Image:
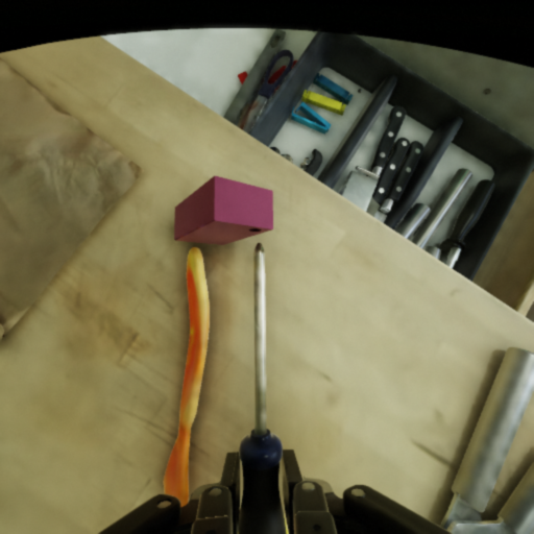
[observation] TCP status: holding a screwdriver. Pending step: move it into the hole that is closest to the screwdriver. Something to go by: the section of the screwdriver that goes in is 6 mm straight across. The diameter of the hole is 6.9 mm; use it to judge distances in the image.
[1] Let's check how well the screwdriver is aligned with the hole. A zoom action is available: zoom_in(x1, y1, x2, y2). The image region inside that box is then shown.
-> zoom_in(210, 210, 320, 320)
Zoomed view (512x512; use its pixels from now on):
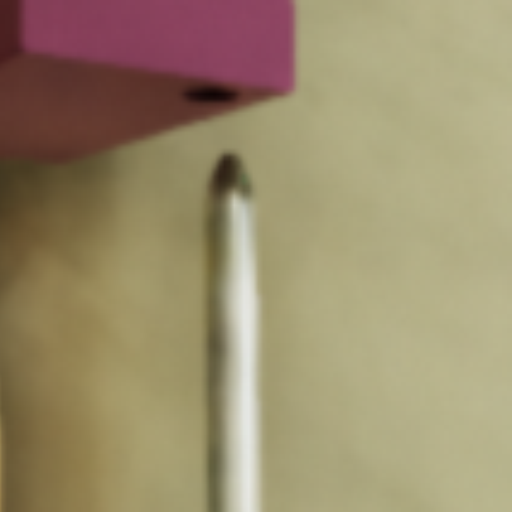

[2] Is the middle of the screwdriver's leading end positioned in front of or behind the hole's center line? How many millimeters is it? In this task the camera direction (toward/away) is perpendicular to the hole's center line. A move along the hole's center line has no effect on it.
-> Unclear from this view: somewhere between 3.0 mm in front and 8.0 mm behind. A closer look or another angle would help.

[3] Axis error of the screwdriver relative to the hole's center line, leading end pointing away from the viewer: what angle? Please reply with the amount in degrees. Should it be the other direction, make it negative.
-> 0
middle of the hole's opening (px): (210, 95)
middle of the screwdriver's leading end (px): (229, 153)
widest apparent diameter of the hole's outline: 60 px
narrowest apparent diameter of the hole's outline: 13 px
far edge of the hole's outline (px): (211, 101)
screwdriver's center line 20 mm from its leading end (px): (231, 324)
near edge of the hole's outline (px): (210, 88)
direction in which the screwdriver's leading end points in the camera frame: [-0.01, -1.00, 0.09]
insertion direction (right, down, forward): [-0.01, -1.00, 0.09]

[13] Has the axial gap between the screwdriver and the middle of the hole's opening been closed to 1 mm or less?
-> no
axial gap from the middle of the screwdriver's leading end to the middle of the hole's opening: 6.5 mm
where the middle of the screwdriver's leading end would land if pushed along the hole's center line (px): (228, 99)
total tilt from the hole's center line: 0°
